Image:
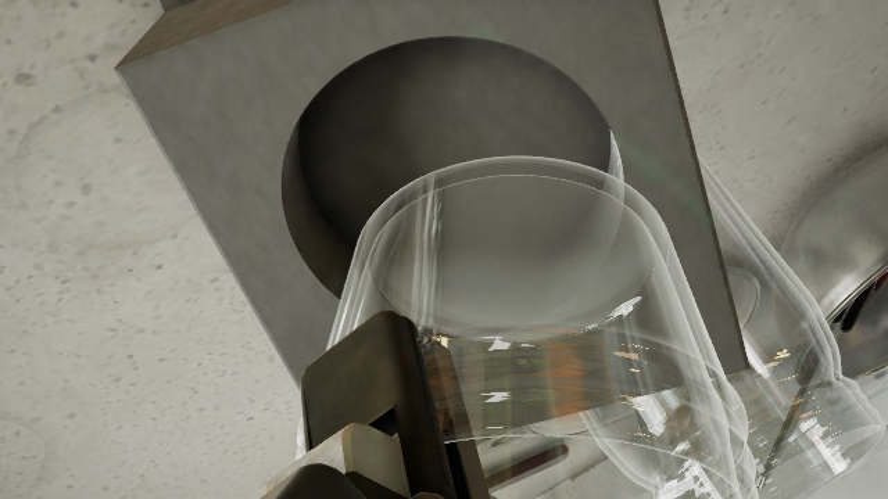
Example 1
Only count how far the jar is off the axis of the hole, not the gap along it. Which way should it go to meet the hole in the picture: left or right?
Left
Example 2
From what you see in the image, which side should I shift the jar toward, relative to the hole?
The left
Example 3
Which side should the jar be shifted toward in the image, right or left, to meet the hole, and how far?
Left, 13.0 mm
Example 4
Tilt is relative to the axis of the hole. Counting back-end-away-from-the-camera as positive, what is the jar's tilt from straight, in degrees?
20 degrees
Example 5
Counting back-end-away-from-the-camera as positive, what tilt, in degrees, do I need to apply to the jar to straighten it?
-20 degrees
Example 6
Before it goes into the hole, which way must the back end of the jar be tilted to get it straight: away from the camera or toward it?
The back end must be tilted 20° toward the camera.
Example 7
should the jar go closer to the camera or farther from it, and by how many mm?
closer to the camera, 5.2 mm
